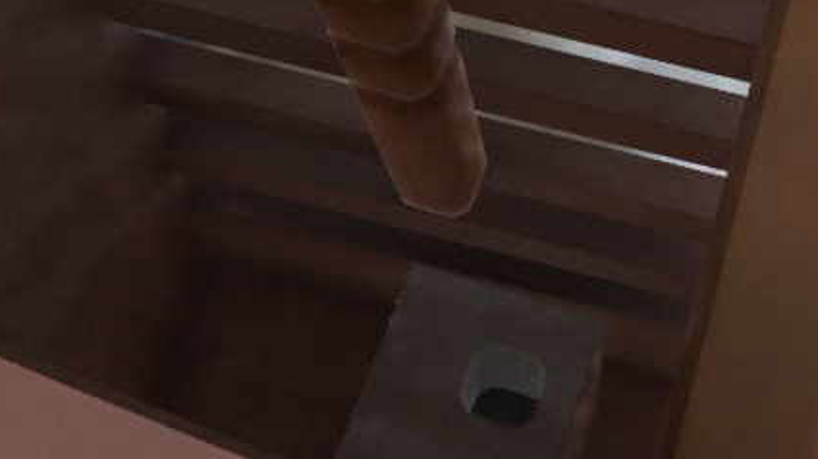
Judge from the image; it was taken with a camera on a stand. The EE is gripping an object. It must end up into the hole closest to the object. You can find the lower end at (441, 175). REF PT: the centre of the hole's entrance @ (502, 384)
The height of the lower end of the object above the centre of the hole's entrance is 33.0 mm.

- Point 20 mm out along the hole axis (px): (499, 310)
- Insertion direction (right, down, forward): [-0.05, 0.47, 0.88]
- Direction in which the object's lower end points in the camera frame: [0.00, 0.33, 0.94]
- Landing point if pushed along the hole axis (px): (456, 316)
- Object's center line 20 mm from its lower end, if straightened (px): (430, 60)

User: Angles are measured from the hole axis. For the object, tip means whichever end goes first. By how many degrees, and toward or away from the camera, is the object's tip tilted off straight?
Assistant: 8.1 degrees, away from the camera.

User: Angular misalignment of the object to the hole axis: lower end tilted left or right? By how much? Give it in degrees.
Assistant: 3.7° right

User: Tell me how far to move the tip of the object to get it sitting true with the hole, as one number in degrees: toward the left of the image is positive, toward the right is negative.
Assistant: 3.7°

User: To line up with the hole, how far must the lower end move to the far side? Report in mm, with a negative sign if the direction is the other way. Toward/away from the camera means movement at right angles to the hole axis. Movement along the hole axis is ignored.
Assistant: -7.7

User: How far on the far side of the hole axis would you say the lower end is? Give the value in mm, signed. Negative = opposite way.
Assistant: 7.7

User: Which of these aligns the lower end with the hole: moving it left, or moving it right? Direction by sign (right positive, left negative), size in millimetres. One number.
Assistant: 4.2

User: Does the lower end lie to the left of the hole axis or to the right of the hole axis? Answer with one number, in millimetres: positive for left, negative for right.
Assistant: 4.2
